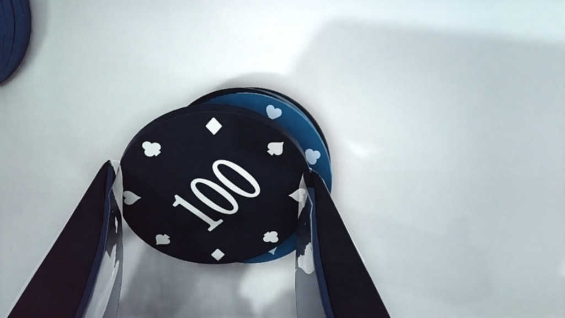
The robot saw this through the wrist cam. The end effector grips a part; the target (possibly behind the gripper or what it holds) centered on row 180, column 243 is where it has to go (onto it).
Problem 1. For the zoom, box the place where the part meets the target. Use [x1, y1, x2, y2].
[30, 8, 340, 318]
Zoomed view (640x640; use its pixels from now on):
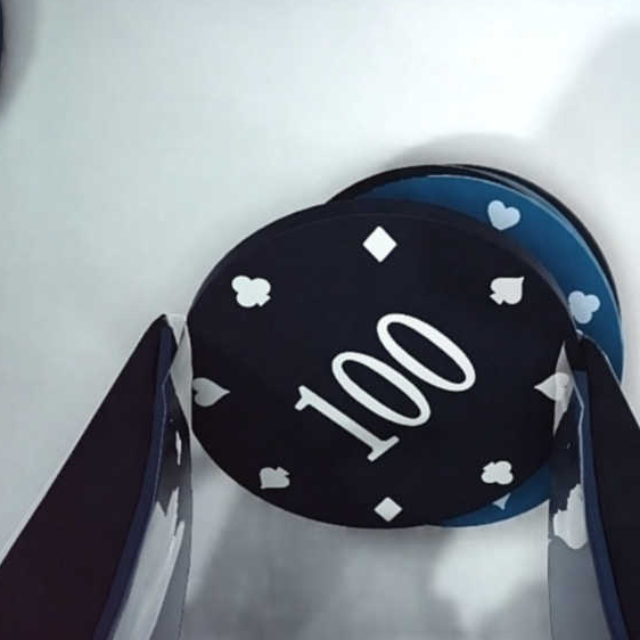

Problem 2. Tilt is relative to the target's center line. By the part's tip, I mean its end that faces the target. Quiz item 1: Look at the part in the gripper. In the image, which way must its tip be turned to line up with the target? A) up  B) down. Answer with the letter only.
B

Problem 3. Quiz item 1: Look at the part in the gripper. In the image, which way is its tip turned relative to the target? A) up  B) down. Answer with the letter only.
A

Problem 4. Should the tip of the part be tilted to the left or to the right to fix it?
The tip should be tilted to the right.

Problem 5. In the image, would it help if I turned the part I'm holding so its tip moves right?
Yes

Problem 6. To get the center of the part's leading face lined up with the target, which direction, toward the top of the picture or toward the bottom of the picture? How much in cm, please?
down, 0.1 cm
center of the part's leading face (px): x=385, y=370
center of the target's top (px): x=442, y=357
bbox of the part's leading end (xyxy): [182, 197, 579, 508]
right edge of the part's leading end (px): x=579, y=349
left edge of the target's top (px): x=269, y=351
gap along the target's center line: 0.9 cm
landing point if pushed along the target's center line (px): x=410, y=349
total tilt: 28 degrees
